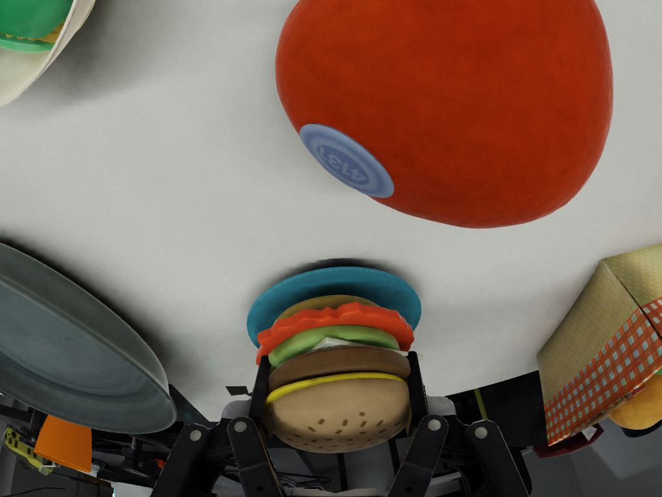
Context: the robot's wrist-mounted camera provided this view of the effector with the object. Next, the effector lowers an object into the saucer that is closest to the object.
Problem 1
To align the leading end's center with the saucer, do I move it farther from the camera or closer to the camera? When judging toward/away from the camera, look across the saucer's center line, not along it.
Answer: farther
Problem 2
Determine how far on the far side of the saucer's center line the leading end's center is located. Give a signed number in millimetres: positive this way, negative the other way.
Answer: -7.9
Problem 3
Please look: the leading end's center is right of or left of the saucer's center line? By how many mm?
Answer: left, 3.9 mm
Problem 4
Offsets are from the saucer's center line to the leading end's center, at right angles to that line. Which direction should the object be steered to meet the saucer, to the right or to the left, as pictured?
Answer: It should be steered to the right.
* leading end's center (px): (329, 326)
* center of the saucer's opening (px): (337, 328)
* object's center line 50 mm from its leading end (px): (340, 416)
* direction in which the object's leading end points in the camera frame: [-0.10, -0.69, 0.72]
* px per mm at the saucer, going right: 1.8
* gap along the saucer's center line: 3.2 mm
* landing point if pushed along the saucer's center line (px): (329, 321)
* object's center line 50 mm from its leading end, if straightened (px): (341, 415)
